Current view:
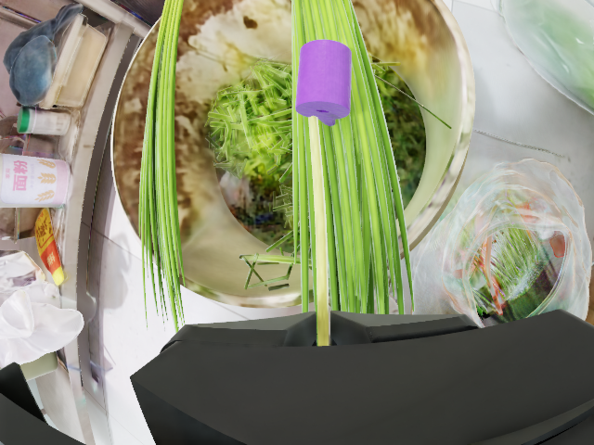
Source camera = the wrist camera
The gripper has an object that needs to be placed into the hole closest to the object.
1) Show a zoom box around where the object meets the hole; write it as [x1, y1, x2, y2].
[250, 70, 360, 180]
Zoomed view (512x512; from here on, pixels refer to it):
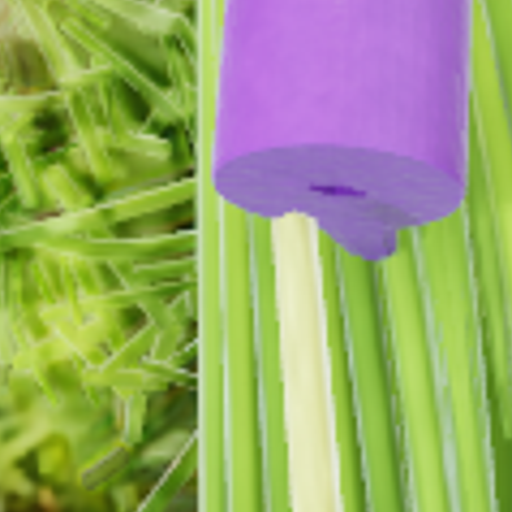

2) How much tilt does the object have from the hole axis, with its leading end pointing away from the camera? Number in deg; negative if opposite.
5

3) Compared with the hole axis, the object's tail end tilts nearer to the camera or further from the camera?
Nearer

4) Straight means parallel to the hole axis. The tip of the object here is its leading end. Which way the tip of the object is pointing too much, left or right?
It points too much to the left.

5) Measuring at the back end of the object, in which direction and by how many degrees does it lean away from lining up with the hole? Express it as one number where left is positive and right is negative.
-6°

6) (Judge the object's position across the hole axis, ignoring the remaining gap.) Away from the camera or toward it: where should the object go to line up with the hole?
Away from it
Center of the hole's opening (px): [338, 190]
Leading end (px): [293, 211]
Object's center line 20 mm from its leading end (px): [303, 421]
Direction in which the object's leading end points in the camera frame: [-0.03, -1.00, 0.04]
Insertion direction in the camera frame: [0.07, -1.00, -0.05]
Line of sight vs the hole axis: 70 degrees
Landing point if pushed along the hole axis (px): [296, 160]
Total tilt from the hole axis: 8 degrees
